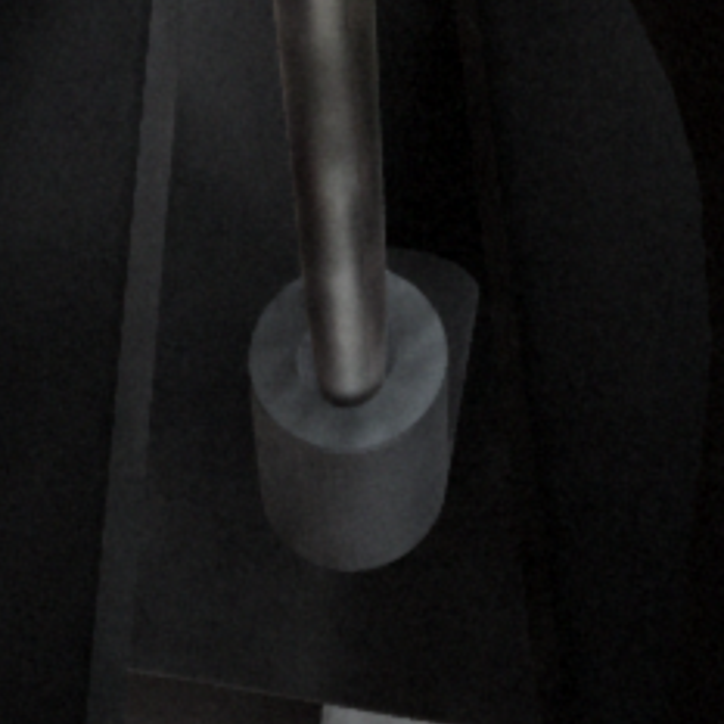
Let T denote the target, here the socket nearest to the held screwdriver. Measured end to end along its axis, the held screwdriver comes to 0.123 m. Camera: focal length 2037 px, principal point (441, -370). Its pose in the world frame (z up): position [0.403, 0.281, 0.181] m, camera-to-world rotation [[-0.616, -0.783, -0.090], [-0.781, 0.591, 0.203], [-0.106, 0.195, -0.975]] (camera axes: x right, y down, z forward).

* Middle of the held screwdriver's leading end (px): (352, 381)
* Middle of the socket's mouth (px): (348, 353)
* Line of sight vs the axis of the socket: 29°
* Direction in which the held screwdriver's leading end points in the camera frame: [0.00, 0.71, 0.70]
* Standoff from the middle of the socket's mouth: 1.3 mm
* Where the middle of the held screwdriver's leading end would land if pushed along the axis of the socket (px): (353, 390)
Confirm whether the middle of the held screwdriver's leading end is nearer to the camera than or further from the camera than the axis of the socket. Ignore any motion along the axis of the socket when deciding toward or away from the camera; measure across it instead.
Nearer
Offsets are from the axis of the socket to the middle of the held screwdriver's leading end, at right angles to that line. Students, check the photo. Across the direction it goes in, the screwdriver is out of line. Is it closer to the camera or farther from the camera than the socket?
Closer
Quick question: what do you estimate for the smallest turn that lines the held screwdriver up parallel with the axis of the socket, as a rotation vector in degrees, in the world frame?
[2, 2, 0]
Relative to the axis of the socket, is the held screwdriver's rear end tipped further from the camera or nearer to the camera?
Nearer
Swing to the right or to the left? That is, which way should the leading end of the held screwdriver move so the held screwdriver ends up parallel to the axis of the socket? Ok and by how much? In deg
1° left
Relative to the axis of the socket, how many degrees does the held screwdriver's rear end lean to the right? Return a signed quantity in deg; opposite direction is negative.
-1
